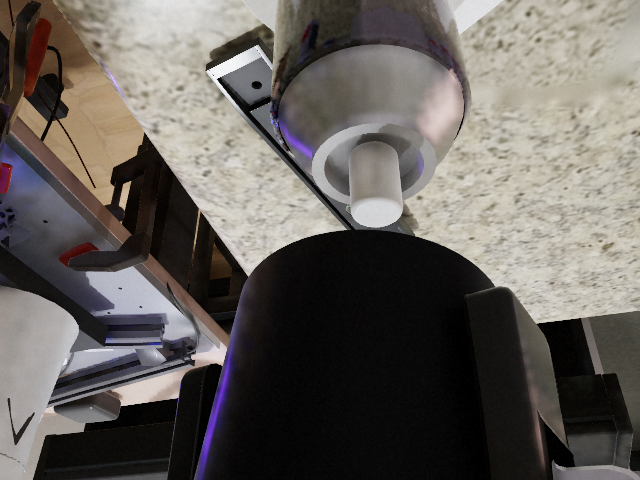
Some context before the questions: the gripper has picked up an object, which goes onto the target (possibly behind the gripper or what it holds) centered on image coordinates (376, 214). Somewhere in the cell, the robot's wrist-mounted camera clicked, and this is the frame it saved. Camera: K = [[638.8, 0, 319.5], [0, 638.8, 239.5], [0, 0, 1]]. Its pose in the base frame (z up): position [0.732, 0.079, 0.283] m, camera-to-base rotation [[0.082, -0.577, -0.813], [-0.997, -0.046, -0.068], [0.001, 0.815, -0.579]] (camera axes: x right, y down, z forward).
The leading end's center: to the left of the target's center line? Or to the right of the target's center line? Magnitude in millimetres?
left, 3 mm

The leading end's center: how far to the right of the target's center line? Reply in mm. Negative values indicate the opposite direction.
-3

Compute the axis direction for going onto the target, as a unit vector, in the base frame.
[0.00, 0.00, -1.00]

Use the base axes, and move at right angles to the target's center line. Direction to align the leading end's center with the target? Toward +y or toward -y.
-y

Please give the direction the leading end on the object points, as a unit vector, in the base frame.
[-0.16, -0.12, -0.98]

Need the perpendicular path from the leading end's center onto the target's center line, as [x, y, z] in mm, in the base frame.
[-4.1, -3.6, 0.0]

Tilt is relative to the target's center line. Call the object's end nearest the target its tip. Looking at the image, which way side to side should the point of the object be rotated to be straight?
Left

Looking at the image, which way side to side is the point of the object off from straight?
Right

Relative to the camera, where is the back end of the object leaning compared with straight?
Toward the camera

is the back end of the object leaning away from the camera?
no

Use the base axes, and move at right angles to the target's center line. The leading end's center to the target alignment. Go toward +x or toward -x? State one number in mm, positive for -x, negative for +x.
4

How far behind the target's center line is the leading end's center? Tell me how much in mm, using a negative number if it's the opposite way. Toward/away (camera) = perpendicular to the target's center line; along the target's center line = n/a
-5

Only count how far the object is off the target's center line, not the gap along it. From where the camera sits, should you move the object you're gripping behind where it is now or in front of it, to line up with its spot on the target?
Behind
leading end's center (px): [369, 323]
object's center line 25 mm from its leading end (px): [362, 441]
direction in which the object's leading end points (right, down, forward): [0.10, -0.70, 0.71]
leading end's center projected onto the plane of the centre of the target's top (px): [363, 202]
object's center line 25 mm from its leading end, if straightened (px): [376, 452]
